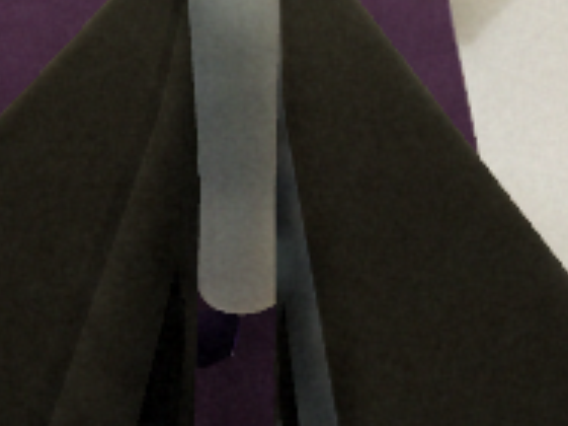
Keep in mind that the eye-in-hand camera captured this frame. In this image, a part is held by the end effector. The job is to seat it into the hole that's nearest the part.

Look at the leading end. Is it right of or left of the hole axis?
right

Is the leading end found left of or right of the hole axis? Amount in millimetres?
right, 4.5 mm

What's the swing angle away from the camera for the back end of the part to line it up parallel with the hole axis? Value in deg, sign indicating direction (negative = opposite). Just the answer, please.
6

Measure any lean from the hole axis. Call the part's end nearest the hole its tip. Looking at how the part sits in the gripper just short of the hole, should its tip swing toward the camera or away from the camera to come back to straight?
Its tip should swing 6° toward the camera.

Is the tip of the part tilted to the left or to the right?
The tip is tilted to the right.

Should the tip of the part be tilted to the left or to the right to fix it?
The tip should be tilted to the left.
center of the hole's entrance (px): (176, 335)
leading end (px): (241, 311)
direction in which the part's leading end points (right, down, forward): [0.04, 0.62, 0.78]
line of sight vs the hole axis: 37°
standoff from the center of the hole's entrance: 3.8 mm
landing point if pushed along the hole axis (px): (235, 342)
